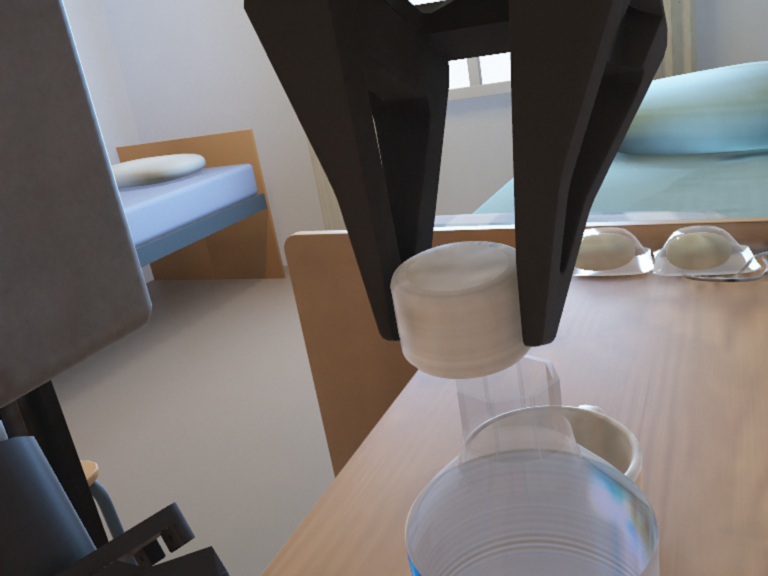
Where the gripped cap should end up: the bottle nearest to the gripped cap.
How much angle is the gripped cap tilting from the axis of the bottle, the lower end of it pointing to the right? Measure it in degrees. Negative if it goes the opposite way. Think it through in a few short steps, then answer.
Lower end at x=469, y=345
10 mm back along its center line: x=463, y=305
If it were straight, that would be at x=463, y=303
The difference has a component of 0.7 px to the left
At about 4.71 px/mm, that's 0.7 / 4.71 = 0.1 mm
Its back end leans asin(0.1 / 10) = 1° that way, so its lower end points to the right
Final answer: 1
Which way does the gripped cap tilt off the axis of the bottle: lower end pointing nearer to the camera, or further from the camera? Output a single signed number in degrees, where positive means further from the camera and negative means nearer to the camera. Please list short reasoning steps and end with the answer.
If it were straight, the gripped cap would be seen about 66° from end-on
It's seen about 59° from end-on
Its back end leans 66 - 59 = 7° nearer to the camera, so its lower end points further from the camera
Final answer: 7
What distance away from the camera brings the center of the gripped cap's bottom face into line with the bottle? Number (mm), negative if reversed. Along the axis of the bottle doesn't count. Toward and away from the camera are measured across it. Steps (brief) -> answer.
Lower end at x=469, y=345, bottle at x=505, y=376
Gap along the axis ≈ 9.6 mm
Pushed straight on, it lands at x=475, y=384
Its miss has a component of 5.0 px nearer to the camera
Scale that way ≈ 2.07 px/mm
Offset = 5.0 / 2.07 = 2.4 mm
Final answer: 2.4
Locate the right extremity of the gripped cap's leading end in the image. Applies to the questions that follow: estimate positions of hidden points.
x=532, y=337
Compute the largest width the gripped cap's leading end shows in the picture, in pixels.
124 px
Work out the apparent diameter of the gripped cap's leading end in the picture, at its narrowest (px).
65 px
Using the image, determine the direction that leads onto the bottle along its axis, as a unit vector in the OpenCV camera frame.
[0.17, 0.93, 0.32]
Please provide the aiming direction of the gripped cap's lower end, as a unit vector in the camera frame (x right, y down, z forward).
[0.19, 0.88, 0.43]
